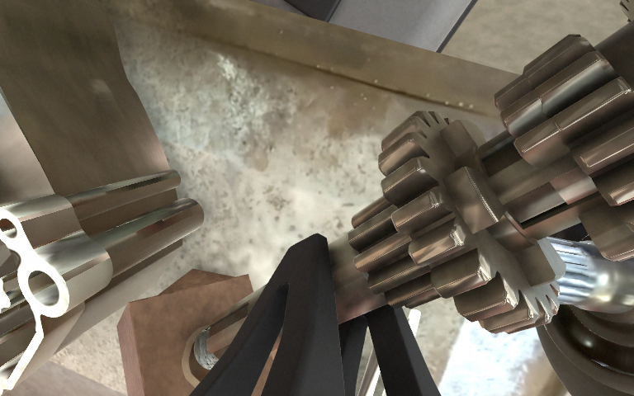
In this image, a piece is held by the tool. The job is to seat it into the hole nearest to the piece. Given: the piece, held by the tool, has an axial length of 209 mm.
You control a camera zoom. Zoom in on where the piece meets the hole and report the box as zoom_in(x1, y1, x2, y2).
zoom_in(140, 246, 290, 396)
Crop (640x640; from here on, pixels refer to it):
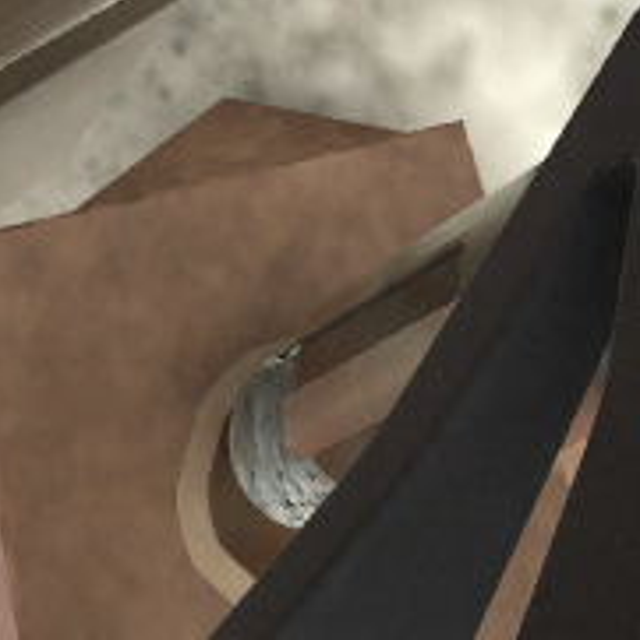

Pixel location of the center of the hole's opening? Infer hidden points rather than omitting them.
[324, 473]

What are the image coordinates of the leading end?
[308, 437]

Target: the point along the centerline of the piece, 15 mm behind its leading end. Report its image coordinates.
[383, 398]

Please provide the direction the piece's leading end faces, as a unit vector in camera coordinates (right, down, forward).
[-0.63, 0.49, 0.61]

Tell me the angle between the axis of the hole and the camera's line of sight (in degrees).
17°

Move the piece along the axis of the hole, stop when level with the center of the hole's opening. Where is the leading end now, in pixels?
[301, 440]

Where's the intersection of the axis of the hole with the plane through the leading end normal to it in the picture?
[331, 470]

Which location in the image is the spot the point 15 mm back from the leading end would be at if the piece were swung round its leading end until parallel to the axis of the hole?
[356, 413]

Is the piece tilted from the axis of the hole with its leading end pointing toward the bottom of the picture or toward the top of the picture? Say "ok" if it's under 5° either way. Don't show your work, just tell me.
ok

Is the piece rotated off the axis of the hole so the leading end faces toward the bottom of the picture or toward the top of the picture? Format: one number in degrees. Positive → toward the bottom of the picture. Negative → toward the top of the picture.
1

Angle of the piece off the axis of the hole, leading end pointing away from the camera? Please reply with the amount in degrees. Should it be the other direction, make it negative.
-11

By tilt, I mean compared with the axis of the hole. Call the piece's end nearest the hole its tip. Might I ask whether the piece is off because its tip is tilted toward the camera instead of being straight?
Yes

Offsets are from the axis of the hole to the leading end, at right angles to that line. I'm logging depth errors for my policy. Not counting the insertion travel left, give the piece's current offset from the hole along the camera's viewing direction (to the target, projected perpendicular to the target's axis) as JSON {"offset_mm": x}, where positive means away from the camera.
{"offset_mm": -1.1}
